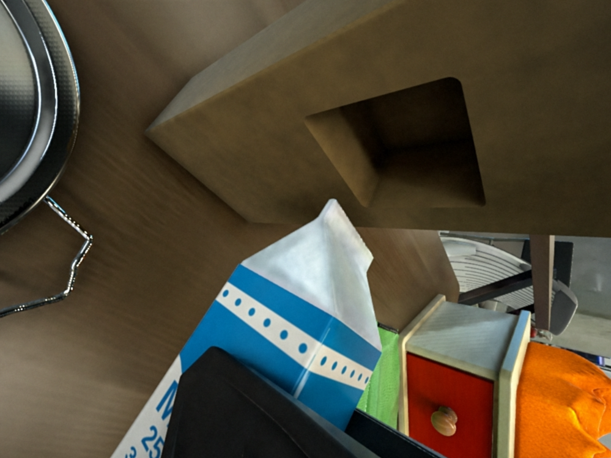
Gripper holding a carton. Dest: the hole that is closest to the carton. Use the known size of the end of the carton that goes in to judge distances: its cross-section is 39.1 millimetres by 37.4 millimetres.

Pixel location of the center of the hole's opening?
[394, 162]

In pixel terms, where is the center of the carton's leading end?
[355, 230]

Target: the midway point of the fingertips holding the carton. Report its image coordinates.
[249, 369]

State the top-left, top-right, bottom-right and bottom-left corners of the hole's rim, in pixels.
[300, 118], [458, 69], [488, 207], [363, 208]

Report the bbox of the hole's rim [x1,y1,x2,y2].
[300, 69, 488, 208]

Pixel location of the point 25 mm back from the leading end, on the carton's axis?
[319, 293]

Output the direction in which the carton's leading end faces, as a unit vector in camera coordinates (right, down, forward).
[0.50, -0.83, 0.25]

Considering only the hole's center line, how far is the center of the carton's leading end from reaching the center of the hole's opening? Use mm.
9 mm

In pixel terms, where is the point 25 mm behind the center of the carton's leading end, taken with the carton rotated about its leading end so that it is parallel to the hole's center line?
[328, 296]

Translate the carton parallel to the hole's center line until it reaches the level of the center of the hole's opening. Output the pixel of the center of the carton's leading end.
[364, 208]

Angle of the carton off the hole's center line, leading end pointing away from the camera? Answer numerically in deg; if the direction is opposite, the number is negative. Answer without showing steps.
-6

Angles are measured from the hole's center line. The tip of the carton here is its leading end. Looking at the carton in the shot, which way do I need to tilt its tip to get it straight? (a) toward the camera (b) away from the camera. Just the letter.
b

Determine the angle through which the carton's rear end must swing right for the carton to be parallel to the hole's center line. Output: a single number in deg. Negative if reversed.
7

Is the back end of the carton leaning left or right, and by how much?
Left, 7°

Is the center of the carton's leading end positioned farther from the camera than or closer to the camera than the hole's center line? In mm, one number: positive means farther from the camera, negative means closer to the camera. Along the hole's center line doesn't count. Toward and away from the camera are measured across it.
27

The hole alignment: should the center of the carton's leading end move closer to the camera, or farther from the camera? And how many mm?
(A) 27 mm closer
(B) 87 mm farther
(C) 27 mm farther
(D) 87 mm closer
A

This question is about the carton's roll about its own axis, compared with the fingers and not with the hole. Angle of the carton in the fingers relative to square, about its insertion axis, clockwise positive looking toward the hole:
+7°

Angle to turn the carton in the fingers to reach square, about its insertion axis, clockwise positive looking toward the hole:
-7°

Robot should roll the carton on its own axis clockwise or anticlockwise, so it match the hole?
anticlockwise

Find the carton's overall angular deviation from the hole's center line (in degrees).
9
